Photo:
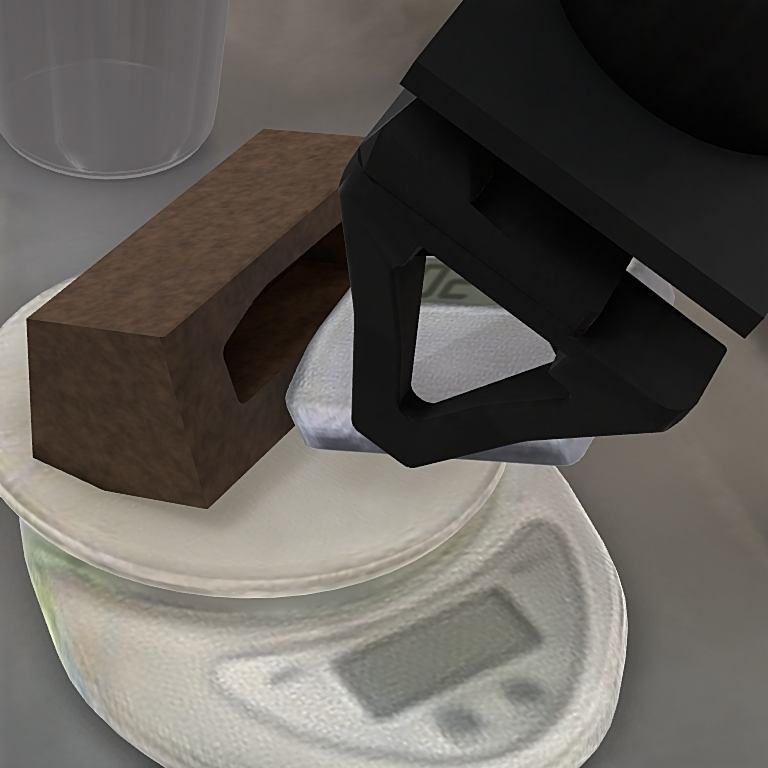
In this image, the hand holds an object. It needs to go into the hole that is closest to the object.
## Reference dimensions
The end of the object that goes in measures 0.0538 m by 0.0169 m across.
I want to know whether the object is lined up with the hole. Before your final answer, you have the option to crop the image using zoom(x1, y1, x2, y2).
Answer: zoom(140, 110, 600, 570)
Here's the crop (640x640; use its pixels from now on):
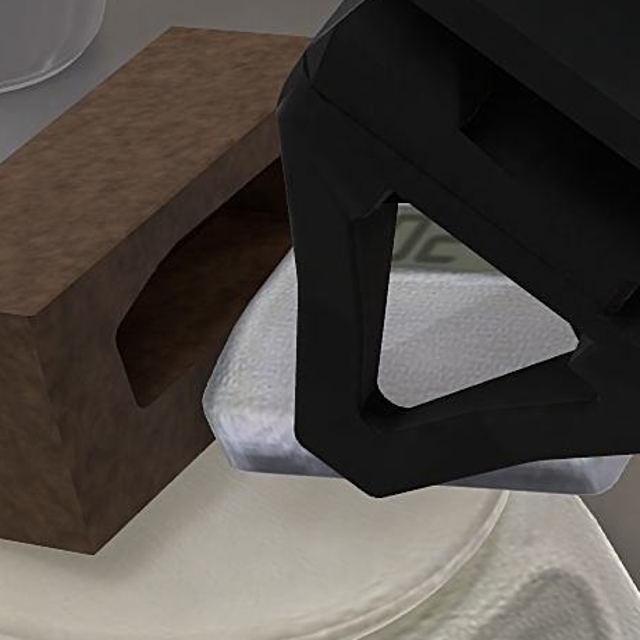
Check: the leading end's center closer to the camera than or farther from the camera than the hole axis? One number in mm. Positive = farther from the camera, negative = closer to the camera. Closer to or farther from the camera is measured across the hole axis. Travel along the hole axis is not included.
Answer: +8.0
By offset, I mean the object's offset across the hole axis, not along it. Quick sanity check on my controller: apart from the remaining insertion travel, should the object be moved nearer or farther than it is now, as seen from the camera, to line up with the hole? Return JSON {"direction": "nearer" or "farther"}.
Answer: {"direction": "nearer"}
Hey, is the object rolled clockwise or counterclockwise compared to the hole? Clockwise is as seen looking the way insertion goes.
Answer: counterclockwise
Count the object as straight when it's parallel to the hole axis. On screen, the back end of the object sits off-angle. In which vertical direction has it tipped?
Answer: Up
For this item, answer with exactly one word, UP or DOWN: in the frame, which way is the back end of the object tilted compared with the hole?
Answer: UP
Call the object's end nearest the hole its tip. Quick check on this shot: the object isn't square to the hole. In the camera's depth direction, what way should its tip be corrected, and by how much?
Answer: Away from the camera, 2.8°
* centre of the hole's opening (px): [231, 262]
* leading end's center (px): [286, 313]
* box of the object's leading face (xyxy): [195, 180, 375, 464]
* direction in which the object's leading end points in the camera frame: [-0.86, -0.05, 0.50]
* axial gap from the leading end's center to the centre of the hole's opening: 4.8 mm
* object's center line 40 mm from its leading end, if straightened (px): [531, 345]
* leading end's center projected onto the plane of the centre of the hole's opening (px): [258, 309]
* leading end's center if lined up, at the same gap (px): [259, 265]
